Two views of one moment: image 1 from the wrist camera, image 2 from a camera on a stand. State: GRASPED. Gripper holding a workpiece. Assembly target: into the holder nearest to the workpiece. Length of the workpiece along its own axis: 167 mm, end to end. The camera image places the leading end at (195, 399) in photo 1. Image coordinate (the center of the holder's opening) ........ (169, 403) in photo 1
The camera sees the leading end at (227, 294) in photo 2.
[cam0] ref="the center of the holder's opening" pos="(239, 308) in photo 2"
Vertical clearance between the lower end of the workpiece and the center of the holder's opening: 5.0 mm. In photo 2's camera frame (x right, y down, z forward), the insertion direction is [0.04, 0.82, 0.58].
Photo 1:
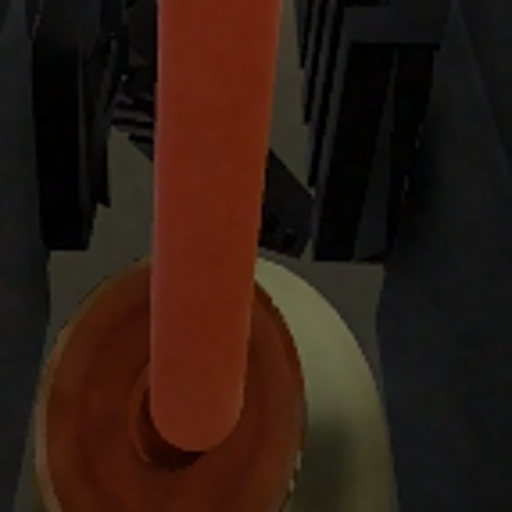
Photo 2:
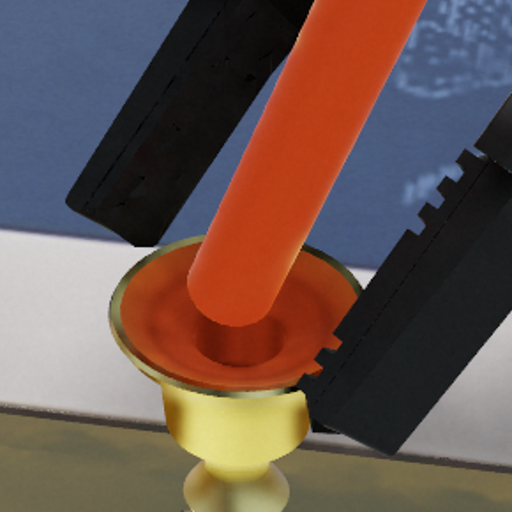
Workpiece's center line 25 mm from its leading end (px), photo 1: (203, 270)
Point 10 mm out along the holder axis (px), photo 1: (160, 391)
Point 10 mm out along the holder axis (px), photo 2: (241, 248)
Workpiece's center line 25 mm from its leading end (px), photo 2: (286, 173)
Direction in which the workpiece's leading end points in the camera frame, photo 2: [-0.23, 0.62, 0.75]
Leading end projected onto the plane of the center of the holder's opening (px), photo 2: (227, 324)
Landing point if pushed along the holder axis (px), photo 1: (199, 405)
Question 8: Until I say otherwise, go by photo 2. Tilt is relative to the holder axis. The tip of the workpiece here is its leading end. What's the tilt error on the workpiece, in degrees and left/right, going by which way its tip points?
16.2° left
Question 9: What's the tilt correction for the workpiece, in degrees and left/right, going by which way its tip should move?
16.2° right
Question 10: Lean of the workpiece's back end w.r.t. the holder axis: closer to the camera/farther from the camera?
Closer
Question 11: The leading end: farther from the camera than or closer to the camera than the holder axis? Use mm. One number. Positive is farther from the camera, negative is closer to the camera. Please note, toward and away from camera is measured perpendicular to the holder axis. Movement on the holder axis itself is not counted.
-3
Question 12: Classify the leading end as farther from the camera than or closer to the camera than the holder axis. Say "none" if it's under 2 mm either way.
Closer
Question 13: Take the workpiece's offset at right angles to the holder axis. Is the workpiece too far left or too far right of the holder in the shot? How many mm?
Left, 2 mm
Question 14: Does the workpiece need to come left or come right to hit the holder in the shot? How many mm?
Right, 2 mm
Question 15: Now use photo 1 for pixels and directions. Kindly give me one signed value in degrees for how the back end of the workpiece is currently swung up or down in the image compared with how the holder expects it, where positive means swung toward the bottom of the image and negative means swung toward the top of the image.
-20.2°
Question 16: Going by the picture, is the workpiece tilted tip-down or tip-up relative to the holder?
tip-down
